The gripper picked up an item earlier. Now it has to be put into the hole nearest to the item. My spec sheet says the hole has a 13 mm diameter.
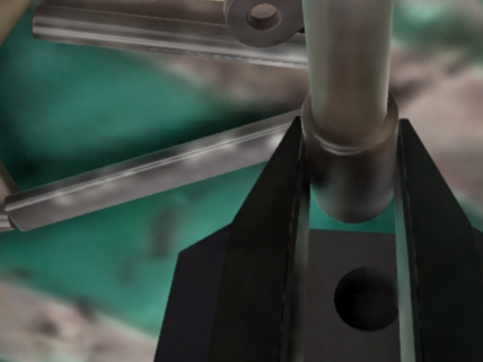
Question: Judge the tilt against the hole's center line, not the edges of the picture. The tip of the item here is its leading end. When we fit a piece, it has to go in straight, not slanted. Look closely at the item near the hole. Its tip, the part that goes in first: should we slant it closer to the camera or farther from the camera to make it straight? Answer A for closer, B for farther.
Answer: A
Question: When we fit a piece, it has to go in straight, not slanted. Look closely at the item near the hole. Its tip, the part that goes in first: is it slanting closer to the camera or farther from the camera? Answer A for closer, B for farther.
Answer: B
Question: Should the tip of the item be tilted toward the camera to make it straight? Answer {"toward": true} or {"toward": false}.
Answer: {"toward": true}
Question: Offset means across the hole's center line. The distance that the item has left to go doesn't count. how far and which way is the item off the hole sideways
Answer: 2 mm left
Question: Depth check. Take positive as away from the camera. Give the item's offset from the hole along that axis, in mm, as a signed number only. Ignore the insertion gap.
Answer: -2
